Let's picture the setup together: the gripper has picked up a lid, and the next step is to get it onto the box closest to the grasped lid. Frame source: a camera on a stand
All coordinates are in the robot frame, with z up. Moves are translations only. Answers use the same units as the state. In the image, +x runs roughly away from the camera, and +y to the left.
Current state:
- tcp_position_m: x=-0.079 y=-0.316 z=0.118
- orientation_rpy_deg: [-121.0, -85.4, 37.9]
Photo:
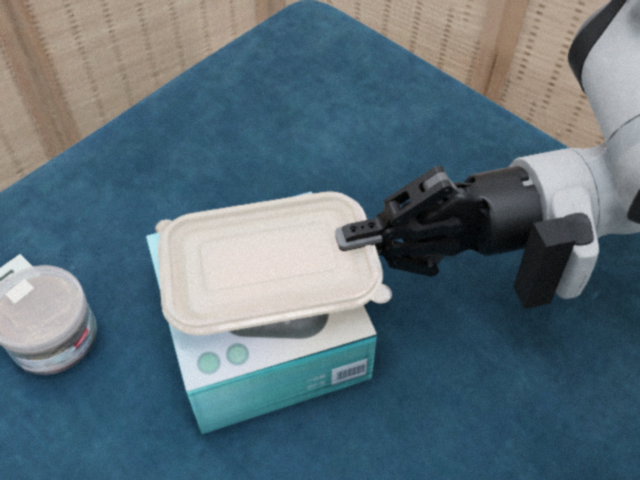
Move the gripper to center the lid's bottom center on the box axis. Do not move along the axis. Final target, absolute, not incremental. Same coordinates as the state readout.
x=-0.084 y=-0.303 z=0.118
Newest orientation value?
[-121.0, -85.4, 37.9]
